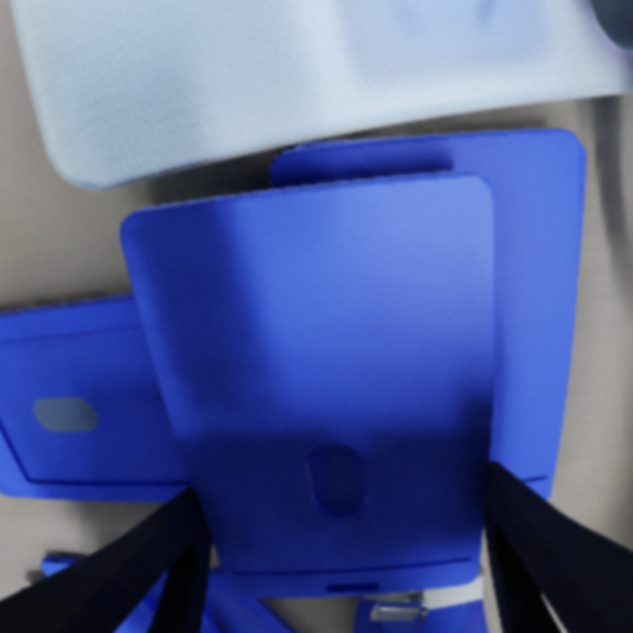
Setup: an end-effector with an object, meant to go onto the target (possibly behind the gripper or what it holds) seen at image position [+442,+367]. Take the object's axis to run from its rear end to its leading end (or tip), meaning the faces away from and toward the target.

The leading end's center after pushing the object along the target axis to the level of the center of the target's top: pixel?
[333, 394]
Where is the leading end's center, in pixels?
[333, 436]
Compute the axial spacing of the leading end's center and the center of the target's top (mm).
16.9 mm
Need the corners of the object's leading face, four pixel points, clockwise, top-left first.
[122, 210], [488, 167], [475, 572], [235, 586]
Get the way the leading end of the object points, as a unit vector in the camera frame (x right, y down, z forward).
[0.05, -0.37, 0.93]
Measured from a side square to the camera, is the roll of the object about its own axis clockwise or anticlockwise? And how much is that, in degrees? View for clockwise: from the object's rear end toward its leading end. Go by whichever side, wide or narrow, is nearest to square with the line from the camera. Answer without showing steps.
anticlockwise, 8°
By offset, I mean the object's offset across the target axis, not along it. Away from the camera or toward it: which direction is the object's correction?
Toward the camera.
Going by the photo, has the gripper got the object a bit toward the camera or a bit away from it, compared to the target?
A bit away from the camera, 2.6 mm.
